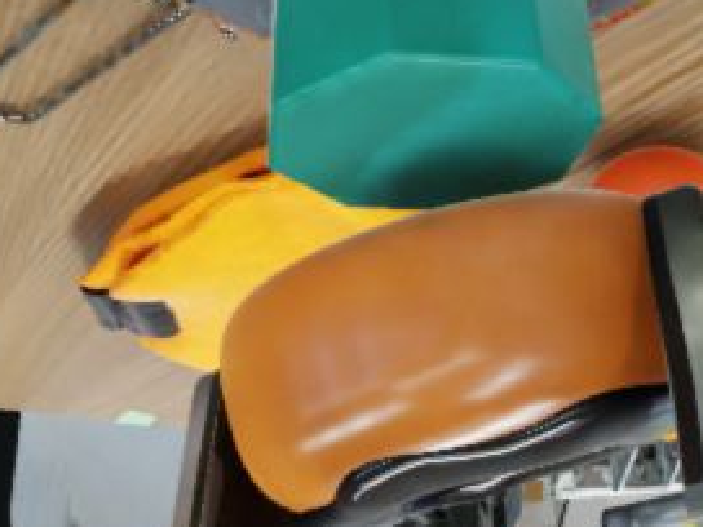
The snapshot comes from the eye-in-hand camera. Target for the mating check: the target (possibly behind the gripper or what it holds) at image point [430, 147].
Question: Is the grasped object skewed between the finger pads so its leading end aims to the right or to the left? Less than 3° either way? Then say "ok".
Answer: ok
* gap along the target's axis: 9.7 mm
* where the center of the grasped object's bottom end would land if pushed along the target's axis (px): (438, 199)
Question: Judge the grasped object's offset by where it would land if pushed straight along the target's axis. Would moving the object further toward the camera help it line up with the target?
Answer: Yes
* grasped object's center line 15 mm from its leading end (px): (471, 383)
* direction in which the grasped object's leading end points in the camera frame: [-0.24, -0.94, 0.25]
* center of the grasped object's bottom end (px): (441, 269)
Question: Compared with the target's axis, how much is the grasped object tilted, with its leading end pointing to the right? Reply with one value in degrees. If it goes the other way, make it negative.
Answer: -11
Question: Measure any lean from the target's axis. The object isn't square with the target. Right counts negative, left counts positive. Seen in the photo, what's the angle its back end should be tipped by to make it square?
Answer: 11°
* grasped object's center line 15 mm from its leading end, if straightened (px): (448, 384)
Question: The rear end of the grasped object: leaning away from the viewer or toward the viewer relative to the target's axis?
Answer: away
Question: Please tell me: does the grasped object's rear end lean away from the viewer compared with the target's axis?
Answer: yes
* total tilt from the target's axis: 12°
